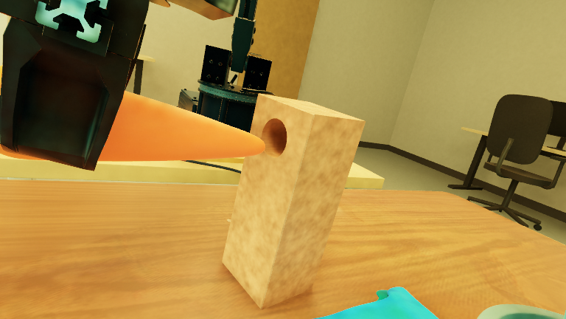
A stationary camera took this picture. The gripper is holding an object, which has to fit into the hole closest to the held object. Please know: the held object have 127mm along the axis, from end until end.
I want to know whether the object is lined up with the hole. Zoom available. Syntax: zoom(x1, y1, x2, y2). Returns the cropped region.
zoom(130, 40, 350, 260)
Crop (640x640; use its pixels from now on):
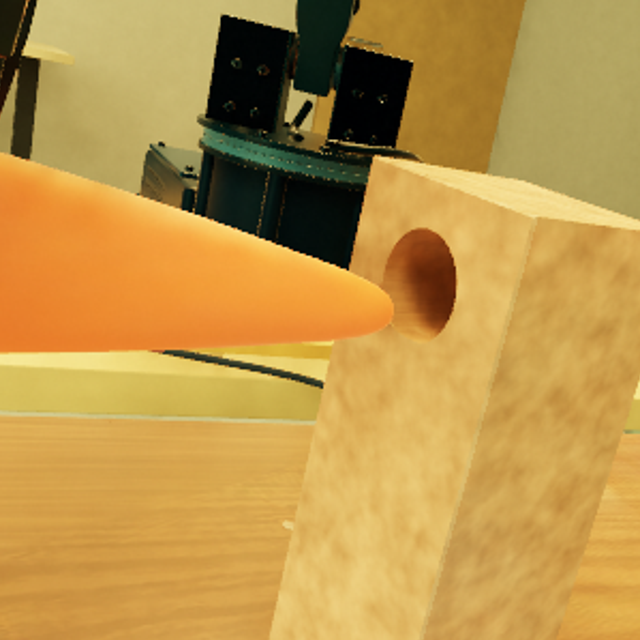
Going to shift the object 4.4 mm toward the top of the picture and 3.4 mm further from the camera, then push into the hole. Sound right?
No. Tilt the object's rear end 5° toward the bottom of the picture and 13° nearer to the camera, pivoting on its leading end. Then make that move, and guide it straight in.
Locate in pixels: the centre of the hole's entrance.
(417, 285)
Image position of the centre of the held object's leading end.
(391, 312)
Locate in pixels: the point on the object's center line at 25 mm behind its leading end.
(234, 291)
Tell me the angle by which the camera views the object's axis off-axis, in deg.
64
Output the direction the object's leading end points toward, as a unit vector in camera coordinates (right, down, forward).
[0.87, 0.10, 0.49]
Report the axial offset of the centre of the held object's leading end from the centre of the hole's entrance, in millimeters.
8.0
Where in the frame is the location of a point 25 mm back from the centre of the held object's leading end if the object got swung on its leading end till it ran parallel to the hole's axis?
(249, 309)
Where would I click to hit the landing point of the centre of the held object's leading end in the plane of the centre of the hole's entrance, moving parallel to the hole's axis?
(430, 313)
